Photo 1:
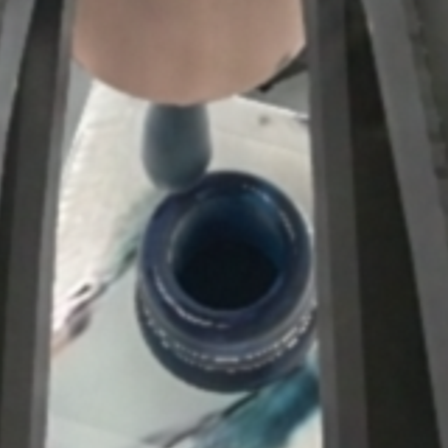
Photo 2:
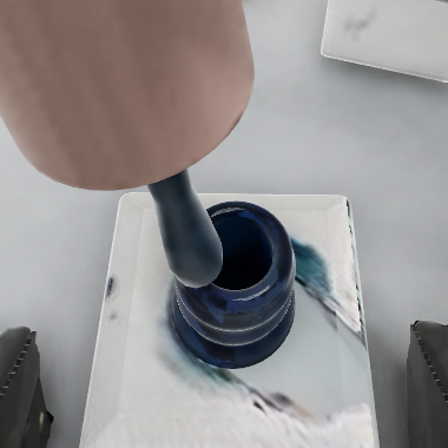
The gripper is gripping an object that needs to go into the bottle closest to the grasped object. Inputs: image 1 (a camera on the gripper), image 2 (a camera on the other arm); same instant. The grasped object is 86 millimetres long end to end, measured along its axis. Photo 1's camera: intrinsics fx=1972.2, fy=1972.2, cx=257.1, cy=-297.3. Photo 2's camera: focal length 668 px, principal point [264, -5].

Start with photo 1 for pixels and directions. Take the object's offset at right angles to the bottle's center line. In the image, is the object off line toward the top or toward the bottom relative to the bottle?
Toward the top

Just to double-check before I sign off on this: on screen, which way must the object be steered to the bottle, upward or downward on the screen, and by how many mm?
Downward, 4.2 mm

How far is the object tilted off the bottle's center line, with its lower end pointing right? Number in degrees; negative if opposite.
-3

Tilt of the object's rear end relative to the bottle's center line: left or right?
right

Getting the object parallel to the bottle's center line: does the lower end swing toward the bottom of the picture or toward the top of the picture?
up

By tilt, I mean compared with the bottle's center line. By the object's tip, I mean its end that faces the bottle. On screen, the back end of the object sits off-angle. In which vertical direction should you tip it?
Down

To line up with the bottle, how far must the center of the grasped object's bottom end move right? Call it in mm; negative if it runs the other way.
3.2
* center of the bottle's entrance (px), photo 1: [226, 250]
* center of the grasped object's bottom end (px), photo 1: [175, 168]
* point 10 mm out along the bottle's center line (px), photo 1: [222, 210]
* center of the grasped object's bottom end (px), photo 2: [200, 269]
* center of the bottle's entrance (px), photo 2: [235, 248]
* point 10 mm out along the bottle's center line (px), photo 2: [237, 194]
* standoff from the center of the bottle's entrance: 4.7 mm
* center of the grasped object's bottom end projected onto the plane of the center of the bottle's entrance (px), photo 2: [201, 291]
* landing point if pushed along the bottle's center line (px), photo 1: [178, 188]
